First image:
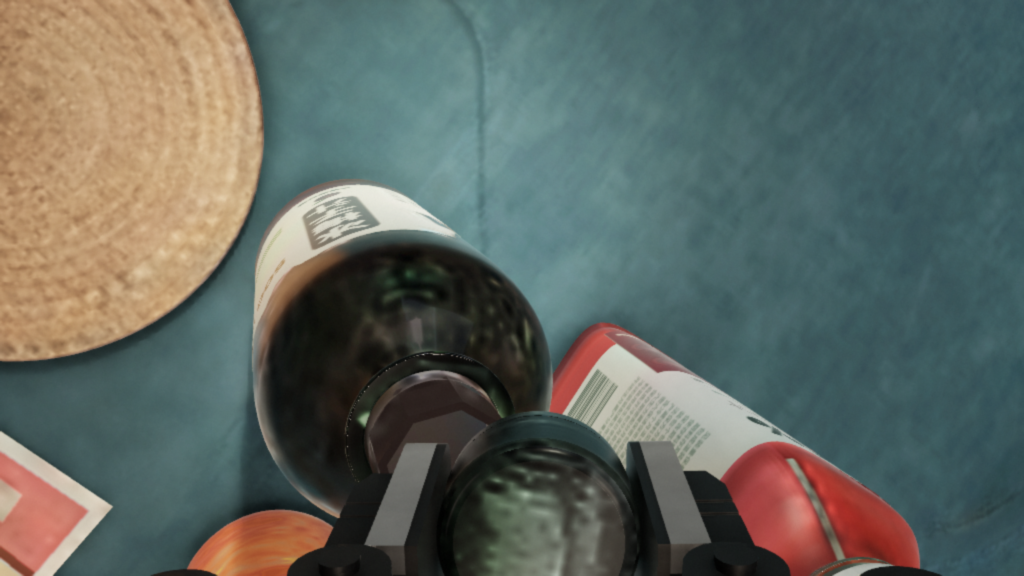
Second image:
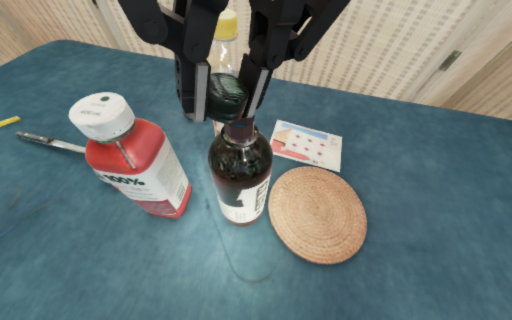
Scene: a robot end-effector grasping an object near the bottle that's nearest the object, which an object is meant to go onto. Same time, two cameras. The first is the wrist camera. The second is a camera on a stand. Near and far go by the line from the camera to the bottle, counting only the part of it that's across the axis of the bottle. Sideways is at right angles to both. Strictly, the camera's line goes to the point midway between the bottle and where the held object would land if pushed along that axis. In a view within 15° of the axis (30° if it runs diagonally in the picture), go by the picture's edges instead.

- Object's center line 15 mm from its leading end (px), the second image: [226, 90]
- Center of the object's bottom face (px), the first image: [538, 500]
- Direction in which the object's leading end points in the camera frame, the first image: [0.02, -0.11, 0.99]
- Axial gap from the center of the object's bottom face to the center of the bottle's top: 11 mm
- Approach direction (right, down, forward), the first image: [-0.25, -0.19, 0.95]
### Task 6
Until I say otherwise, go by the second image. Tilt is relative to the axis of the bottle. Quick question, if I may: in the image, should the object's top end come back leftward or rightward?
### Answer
It should come back 16° leftward.
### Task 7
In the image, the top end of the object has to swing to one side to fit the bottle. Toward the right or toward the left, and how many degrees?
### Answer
Toward the left, 16°
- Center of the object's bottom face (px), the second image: [222, 108]
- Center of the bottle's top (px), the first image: [450, 470]
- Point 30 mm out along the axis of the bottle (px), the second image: [238, 81]
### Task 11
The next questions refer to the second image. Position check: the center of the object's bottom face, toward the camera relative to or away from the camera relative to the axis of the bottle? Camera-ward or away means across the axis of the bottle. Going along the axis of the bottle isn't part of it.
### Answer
Toward
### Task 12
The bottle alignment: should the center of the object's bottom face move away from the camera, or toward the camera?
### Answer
Away
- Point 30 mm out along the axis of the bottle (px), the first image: [490, 552]
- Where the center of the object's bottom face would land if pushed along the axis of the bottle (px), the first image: [520, 473]
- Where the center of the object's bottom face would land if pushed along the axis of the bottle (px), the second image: [223, 120]
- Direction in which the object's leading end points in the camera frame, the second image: [-0.32, 0.56, 0.76]
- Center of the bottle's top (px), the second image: [239, 117]
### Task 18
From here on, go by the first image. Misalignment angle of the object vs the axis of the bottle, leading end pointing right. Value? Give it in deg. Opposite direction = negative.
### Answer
11
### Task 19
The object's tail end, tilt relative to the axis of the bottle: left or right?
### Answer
Left
